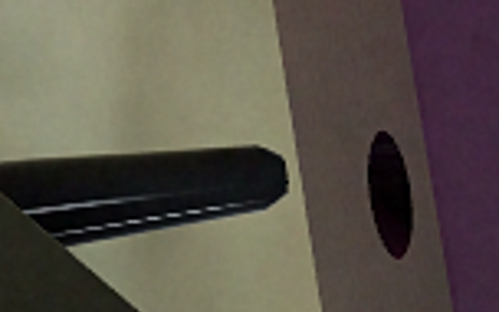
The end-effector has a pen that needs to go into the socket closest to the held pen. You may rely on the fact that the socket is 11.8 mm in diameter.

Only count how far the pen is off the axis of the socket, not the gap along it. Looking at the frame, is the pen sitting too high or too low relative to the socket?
Too high
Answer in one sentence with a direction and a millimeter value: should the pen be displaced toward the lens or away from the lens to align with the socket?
It should be displaced 4.1 mm away from the lens.
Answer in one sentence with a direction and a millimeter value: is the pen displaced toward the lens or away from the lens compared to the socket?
It is displaced 4.1 mm toward the lens.
